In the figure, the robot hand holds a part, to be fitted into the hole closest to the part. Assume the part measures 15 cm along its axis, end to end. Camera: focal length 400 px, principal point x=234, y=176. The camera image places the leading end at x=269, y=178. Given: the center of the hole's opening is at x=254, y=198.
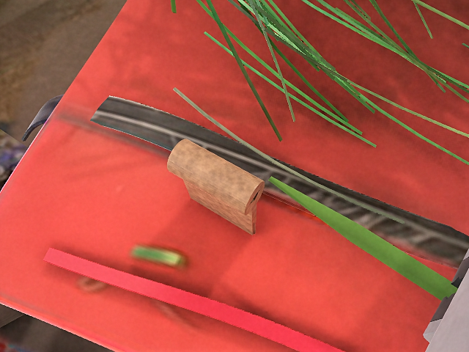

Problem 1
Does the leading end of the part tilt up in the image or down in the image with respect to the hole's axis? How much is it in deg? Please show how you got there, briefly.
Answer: Leading end at x=269, y=178
50 mm back along its center line: x=387, y=253
If it were straight, that would be at x=392, y=244
The difference has a component of 9.9 px down in the image
At about 2.85 px/mm, that's 9.9 / 2.85 = 3.5 mm
Its back end leans asin(3.5 / 50) = 4° that way, so its leading end points up in the image
=> Up, 4°
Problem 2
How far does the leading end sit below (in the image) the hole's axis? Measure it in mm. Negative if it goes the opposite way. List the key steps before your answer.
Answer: Leading end at x=269, y=178, hole at x=254, y=198
Gap along the axis ≈ 1.0 mm
Pushed straight in, it lands at x=267, y=177
Its miss has a component of 24.6 px up in the image
Scale that way ≈ 2.58 px/mm
Offset = 24.6 / 2.58 = 9.5 mm
=> -9.5
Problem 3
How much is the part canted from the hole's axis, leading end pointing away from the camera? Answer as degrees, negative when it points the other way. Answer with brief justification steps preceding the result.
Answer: If it were straight, the part would be seen about 78° from end-on
It's seen about 76° from end-on
Its back end leans 78 - 76 = 2° towards the camera, so its leading end points away from the camera
=> 2
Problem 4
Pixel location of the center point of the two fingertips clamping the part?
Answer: x=466, y=308
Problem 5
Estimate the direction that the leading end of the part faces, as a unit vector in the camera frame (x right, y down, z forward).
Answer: [-0.80, -0.52, 0.31]
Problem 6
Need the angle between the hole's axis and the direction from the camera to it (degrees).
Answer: 77°
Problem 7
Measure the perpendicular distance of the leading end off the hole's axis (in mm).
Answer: 9.6 mm
